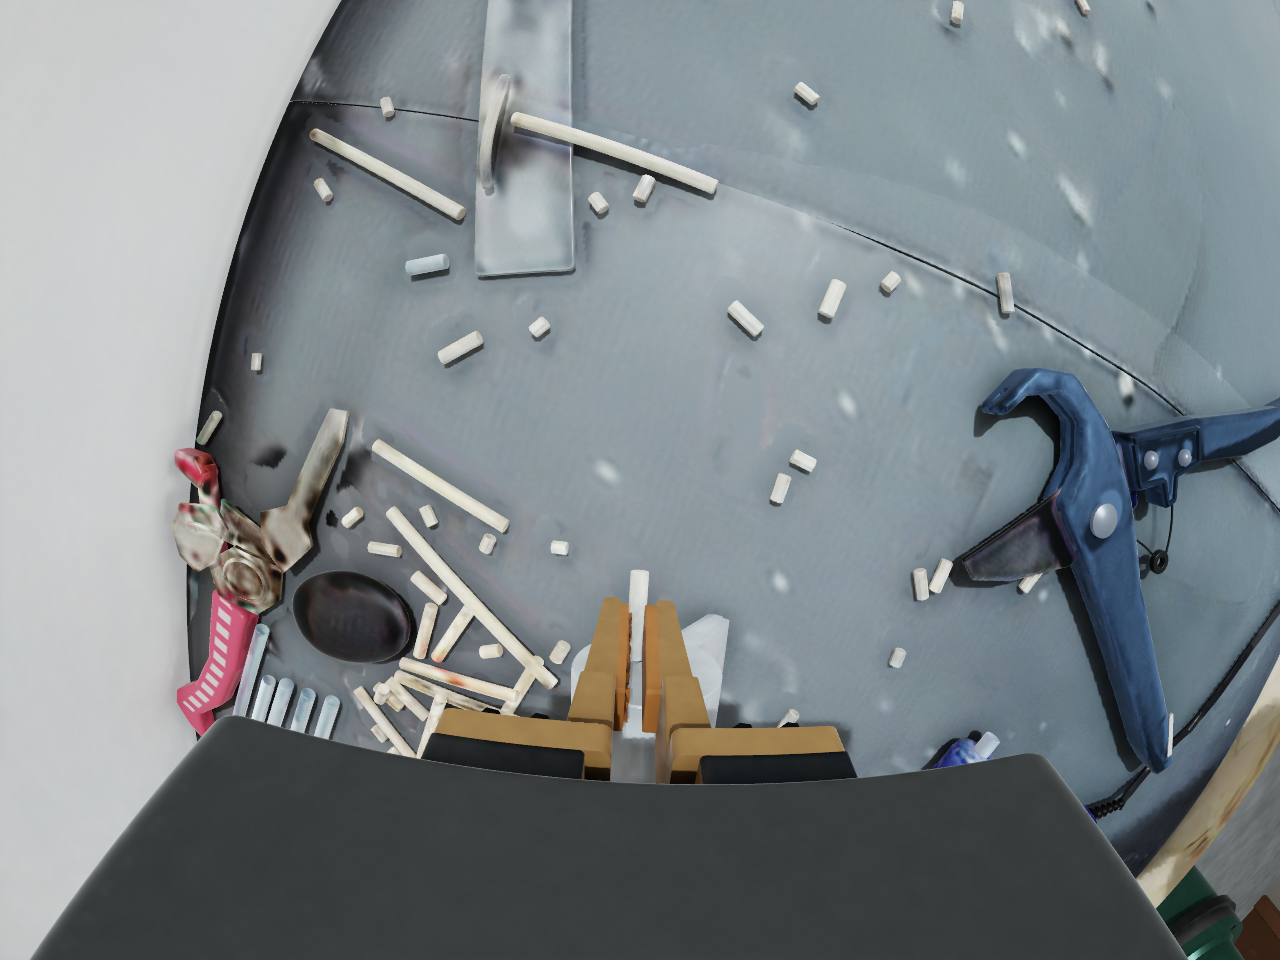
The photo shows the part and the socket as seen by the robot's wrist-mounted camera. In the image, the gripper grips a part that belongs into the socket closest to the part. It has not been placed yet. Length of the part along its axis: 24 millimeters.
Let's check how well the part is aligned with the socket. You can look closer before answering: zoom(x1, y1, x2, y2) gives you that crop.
zoom(560, 510, 740, 690)
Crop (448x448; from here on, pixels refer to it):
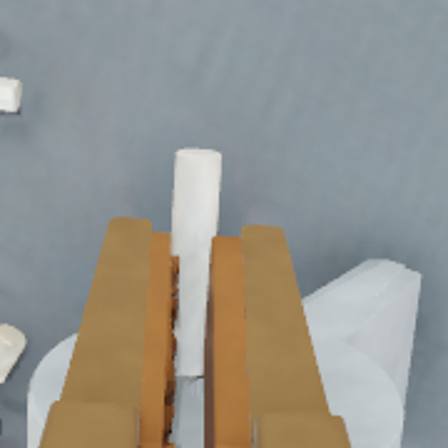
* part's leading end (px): [185, 370]
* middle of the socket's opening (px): [217, 390]
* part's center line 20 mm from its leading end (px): [197, 185]
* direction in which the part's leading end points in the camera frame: [-0.06, 1.00, -0.02]
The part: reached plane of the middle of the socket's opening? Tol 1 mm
yes
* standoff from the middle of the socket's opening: 0.9 mm
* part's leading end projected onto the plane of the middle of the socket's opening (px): [185, 377]
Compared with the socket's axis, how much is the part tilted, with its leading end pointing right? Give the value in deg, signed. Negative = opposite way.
0
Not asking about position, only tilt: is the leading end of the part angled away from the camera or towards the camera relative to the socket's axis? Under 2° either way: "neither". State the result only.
towards
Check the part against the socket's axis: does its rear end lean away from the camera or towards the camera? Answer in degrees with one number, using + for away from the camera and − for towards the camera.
11
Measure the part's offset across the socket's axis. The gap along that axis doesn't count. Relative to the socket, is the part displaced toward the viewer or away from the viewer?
Away from the viewer
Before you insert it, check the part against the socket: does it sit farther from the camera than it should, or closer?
Farther
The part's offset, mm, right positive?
-3.5 mm
